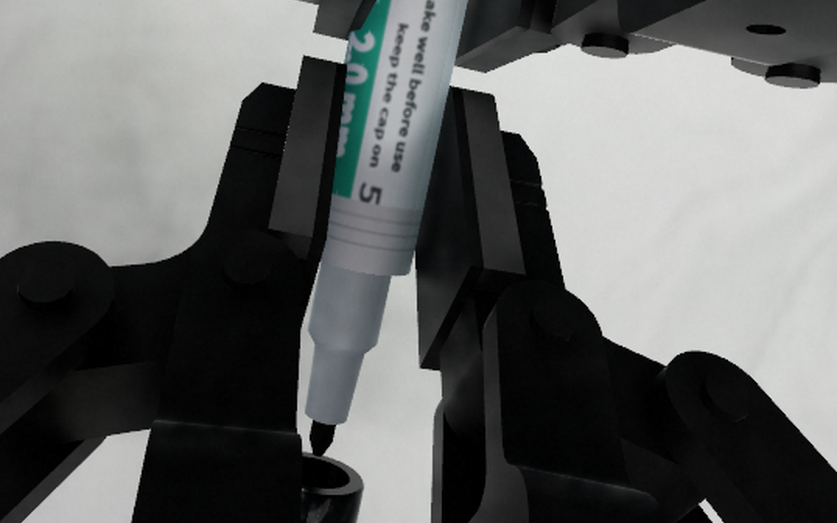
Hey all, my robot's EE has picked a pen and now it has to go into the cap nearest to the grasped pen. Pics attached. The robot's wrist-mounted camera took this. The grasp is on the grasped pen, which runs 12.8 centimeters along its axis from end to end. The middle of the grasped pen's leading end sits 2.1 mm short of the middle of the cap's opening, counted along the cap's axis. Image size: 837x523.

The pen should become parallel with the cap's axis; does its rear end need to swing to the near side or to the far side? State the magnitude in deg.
6° to the far side
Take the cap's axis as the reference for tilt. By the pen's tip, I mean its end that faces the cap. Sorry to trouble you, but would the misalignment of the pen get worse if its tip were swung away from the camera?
Yes
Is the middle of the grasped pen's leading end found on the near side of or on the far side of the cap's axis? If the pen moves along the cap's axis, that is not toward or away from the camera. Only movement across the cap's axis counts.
Far side
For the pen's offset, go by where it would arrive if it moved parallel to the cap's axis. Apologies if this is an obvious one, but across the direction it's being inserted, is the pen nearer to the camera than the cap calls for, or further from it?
further
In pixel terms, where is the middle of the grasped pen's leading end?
[317, 454]
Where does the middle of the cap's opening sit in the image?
[313, 471]
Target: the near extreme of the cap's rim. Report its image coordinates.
[310, 486]
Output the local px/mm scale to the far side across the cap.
2.5
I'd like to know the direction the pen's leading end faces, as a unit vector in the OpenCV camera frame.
[-0.20, 0.98, 0.07]
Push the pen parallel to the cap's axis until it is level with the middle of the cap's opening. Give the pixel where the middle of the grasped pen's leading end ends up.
[314, 468]
